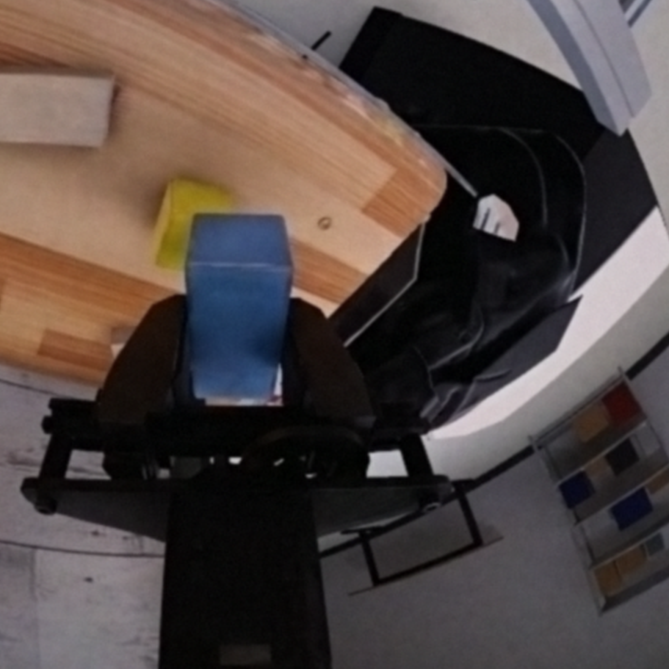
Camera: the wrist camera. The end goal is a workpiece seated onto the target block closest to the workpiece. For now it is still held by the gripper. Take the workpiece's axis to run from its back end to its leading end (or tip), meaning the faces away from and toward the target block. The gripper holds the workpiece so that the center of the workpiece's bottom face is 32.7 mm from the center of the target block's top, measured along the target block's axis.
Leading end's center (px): [235, 285]
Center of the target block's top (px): [195, 246]
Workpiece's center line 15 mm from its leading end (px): [236, 314]
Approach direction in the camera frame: [-0.16, -0.72, 0.68]
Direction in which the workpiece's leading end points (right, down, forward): [-0.03, -0.68, 0.73]
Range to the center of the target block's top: 17.4 cm
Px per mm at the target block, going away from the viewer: 1.9
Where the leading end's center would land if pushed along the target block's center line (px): [224, 233]
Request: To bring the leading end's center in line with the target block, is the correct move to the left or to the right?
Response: Left
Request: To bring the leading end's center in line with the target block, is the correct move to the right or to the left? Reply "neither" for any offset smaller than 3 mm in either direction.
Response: Left
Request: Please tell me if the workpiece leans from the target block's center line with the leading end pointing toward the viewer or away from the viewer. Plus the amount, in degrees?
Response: Away, 4 degrees
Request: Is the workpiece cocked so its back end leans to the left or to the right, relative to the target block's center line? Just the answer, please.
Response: Left
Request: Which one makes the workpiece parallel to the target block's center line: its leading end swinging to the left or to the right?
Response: Left
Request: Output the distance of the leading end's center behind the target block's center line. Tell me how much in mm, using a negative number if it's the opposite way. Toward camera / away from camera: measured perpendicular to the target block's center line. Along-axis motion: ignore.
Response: -5
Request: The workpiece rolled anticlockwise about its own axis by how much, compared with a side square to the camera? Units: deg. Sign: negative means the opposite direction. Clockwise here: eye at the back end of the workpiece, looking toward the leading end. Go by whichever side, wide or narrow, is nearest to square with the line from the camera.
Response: -2
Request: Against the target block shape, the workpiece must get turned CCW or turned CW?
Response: CW
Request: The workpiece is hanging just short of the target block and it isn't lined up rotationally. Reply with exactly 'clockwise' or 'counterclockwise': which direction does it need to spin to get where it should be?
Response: clockwise
